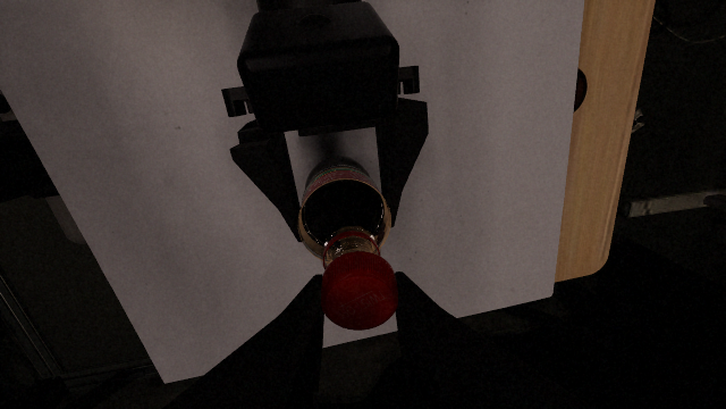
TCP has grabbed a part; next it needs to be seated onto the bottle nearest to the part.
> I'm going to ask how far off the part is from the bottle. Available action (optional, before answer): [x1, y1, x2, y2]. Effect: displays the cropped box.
[300, 200, 450, 350]
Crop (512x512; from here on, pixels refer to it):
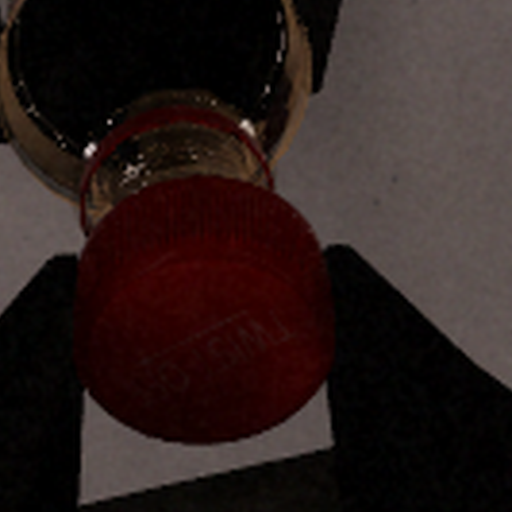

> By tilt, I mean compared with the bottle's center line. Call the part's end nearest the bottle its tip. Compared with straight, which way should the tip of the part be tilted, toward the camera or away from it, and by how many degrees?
Away from the camera, 4°

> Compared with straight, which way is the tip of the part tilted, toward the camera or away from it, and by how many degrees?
Toward the camera, 4°

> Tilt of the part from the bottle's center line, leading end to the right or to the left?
Right

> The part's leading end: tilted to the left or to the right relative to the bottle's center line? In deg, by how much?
6 degrees right

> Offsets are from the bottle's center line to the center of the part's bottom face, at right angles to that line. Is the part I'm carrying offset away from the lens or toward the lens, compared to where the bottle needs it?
It's offset toward the lens.
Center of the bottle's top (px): [186, 250]
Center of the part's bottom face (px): [202, 277]
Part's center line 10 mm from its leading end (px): [204, 338]
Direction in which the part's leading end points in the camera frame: [-0.04, -0.41, 0.91]
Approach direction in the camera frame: [-0.13, -0.33, 0.93]
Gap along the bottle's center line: 19.4 mm
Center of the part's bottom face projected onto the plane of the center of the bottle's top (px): [185, 195]
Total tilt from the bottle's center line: 7 degrees
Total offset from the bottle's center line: 8.8 mm
